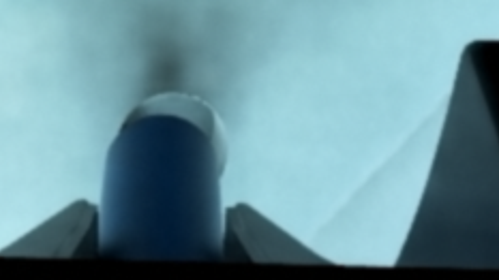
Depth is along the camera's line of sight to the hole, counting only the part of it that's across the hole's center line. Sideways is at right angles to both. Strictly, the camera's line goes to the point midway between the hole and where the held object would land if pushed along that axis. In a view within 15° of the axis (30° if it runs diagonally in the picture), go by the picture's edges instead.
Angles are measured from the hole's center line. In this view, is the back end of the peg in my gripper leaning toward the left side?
Yes
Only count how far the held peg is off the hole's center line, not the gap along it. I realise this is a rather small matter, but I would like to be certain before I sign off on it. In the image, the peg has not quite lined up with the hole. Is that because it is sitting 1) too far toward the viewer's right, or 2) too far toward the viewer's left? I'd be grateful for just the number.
2
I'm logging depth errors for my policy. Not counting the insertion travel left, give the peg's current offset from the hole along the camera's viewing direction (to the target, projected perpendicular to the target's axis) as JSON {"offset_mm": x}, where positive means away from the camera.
{"offset_mm": -1.7}
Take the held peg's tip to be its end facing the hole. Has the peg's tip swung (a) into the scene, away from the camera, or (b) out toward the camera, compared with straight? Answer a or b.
b
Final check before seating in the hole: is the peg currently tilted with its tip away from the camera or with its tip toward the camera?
It is tilted with its tip 3.1° toward the camera.
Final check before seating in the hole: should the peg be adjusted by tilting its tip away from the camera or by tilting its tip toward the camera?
It should be adjusted by tilting its tip 3.1° away from the camera.
